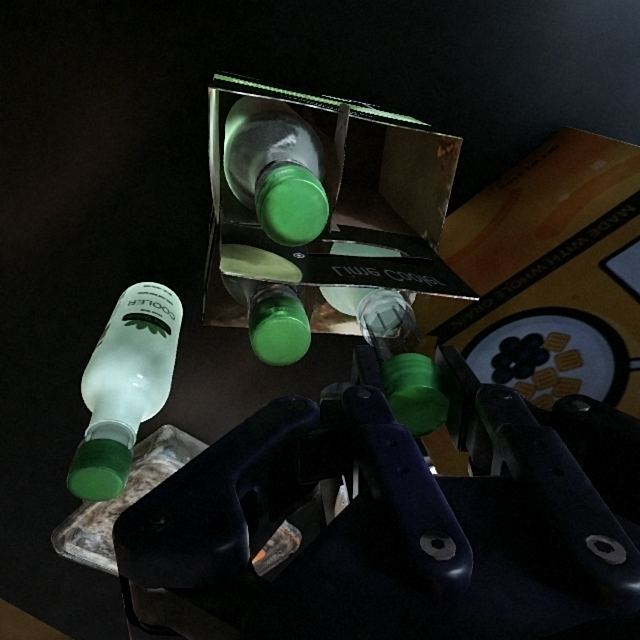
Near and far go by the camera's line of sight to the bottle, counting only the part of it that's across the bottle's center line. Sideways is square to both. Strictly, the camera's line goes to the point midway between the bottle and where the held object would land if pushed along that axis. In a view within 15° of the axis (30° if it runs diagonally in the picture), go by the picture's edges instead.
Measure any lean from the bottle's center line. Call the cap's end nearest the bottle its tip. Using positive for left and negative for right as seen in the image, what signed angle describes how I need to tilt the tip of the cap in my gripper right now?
8.9°
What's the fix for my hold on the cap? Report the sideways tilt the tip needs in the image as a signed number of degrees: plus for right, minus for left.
-8.9°
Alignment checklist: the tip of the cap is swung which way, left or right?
right
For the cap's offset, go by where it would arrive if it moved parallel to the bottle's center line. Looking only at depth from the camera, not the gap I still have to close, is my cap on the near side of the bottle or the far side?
It's on the near side.
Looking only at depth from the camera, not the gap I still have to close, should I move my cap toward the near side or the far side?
Toward the far side.
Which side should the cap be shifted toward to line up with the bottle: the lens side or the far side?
the far side
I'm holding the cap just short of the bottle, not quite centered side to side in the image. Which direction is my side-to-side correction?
Rightward.
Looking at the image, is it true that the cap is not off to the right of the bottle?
Yes
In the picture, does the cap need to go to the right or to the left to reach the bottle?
It needs to go to the right.
